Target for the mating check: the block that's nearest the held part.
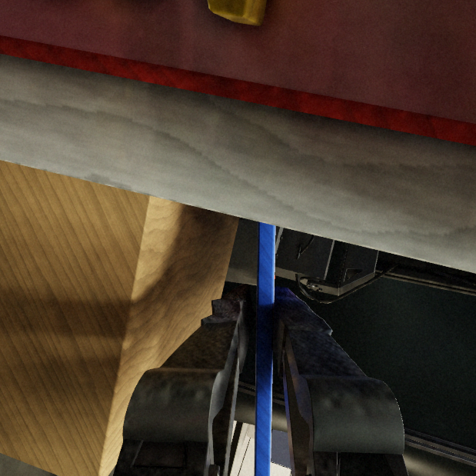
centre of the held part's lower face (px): (259, 259)
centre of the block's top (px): (196, 277)
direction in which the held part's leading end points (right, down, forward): [-1.00, -0.02, 0.04]
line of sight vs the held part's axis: 89 degrees
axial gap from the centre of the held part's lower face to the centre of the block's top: 28.8 mm
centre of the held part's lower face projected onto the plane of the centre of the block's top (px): (206, 244)
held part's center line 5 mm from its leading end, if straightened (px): (269, 262)
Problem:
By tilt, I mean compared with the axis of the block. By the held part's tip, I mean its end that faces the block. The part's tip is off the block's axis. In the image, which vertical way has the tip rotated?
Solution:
Down
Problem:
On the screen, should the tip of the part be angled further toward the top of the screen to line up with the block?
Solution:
Yes
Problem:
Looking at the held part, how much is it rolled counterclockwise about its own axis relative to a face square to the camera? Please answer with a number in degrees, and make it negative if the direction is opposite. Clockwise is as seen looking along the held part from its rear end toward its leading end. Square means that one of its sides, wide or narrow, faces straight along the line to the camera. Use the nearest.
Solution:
14
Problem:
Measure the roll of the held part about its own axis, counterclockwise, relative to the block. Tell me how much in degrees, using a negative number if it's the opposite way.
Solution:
-2
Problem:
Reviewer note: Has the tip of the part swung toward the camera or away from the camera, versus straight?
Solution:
The tip has swung 5° toward the camera.
